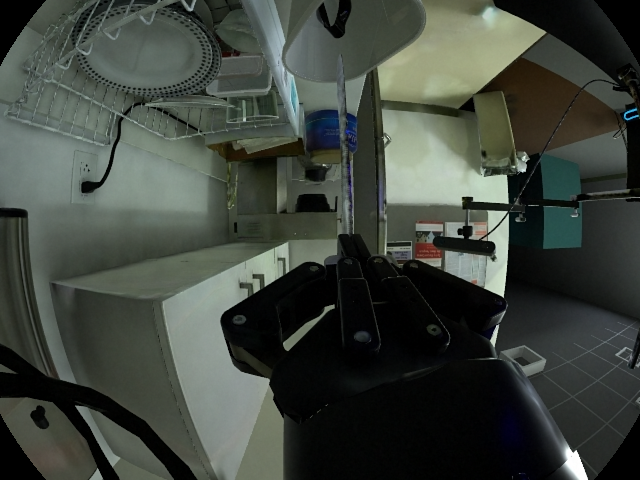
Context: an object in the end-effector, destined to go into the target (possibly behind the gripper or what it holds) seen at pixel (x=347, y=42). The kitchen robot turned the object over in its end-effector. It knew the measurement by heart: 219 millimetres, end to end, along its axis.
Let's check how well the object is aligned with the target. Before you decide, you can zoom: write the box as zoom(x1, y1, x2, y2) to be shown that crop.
zoom(200, 0, 470, 270)
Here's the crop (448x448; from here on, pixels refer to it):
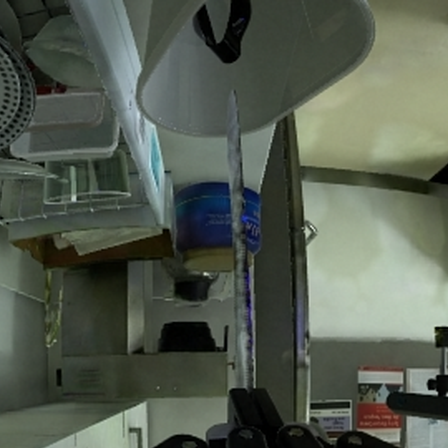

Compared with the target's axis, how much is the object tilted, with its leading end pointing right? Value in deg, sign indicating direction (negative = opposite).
-1

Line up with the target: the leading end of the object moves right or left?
right

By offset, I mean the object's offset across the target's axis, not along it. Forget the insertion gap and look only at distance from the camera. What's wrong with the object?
Too far from the camera.

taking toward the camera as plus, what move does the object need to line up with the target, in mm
+20 mm

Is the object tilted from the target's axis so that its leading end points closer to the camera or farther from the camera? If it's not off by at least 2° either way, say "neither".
farther

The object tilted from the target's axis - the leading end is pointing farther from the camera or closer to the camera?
farther
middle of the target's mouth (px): (244, 70)
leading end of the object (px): (231, 92)
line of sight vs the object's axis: 39°
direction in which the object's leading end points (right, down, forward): [0.00, -0.99, 0.16]
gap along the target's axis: 0.1 cm
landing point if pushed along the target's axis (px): (231, 91)
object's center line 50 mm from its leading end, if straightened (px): (235, 157)
